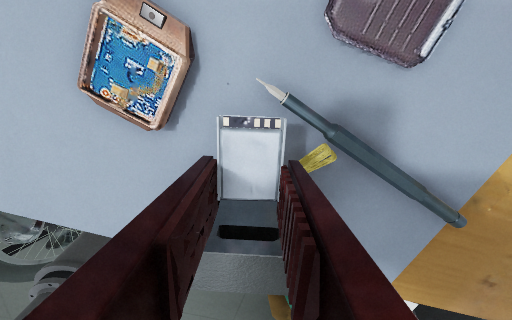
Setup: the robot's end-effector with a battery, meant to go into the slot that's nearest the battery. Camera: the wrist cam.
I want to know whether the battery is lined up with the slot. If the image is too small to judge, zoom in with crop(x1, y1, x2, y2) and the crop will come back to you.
crop(140, 90, 360, 310)
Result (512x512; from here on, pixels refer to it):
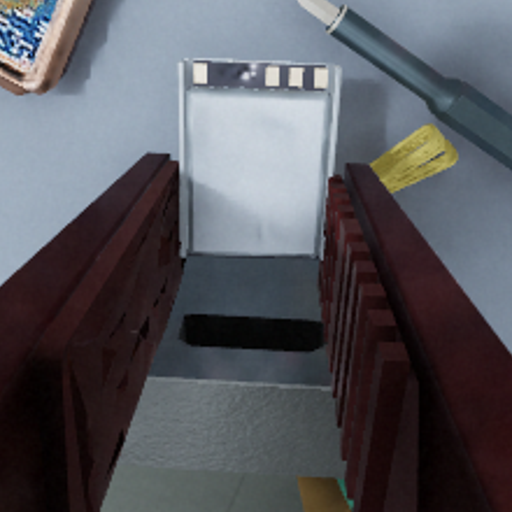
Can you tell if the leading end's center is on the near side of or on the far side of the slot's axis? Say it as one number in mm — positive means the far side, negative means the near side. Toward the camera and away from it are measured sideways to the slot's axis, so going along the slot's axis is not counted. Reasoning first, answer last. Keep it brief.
Leading end at (253, 256), slot at (252, 332)
Gap along the axis ≈ 21.0 mm
Pushed straight in, it lands at (250, 352)
Its miss has a component of 19.9 px to the near side
Scale that way ≈ 4.13 px/mm
Offset = 19.9 / 4.13 = 4.8 mm
So: -4.8
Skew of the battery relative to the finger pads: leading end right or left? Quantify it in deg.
1° right
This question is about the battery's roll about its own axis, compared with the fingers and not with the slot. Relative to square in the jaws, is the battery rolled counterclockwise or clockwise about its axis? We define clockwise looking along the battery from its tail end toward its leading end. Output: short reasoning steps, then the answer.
Across its leading end, its midline runs from (181, 254) to (325, 258)
Square in the fingers, that would run from (181, 253) to (325, 259)
So it's rolled about 2° counterclockwise
So: counterclockwise
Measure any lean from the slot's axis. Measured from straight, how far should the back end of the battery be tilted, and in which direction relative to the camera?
9°, toward the camera
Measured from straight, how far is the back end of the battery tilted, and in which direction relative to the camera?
9°, away from the camera
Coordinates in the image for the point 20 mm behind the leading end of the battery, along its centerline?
(257, 136)
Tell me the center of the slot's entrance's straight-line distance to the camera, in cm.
9.4 cm
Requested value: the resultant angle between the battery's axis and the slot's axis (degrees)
9
